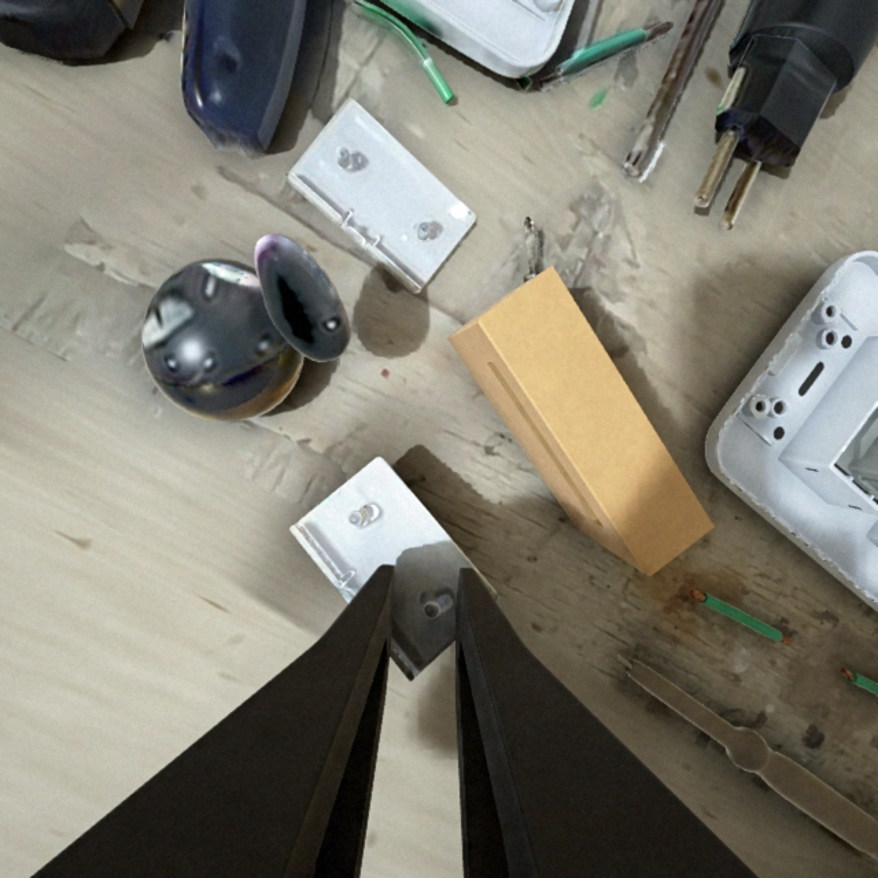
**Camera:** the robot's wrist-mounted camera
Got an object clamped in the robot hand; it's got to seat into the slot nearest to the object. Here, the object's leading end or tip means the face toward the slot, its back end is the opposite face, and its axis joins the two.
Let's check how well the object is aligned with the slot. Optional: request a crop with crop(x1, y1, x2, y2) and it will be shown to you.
crop(300, 260, 720, 680)
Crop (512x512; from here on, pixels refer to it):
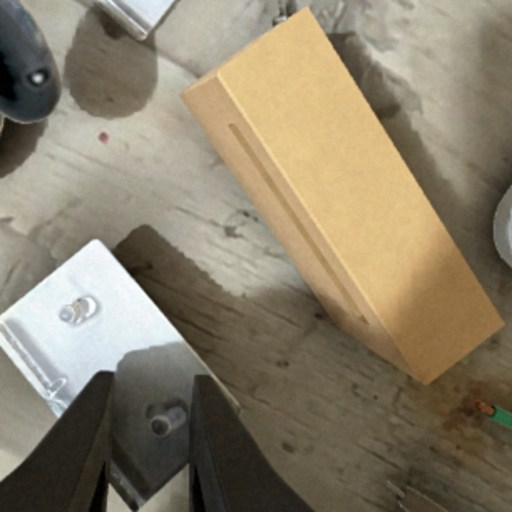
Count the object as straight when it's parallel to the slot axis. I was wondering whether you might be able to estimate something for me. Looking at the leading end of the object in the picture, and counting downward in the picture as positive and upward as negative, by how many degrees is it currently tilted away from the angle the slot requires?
-4°
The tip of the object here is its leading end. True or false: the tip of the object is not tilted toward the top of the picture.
False
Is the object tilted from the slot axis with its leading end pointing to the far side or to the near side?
Far side
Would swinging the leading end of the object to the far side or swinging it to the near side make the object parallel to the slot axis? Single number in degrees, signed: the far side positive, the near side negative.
-6
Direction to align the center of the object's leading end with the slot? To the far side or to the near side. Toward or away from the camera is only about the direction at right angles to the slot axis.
Near side
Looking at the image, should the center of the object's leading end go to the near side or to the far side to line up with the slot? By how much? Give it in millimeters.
Near side, 3.2 mm
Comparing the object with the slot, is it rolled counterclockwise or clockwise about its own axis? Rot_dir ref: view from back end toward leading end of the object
Counterclockwise
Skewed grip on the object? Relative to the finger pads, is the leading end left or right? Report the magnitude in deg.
Right, 47°
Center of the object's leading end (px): (169, 321)
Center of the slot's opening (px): (300, 226)
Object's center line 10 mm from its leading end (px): (129, 356)
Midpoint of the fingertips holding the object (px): (153, 399)
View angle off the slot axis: 78°
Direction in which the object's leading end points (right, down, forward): [0.76, -0.63, 0.17]
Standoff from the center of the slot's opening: 30.7 mm
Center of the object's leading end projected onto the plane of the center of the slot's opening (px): (296, 227)
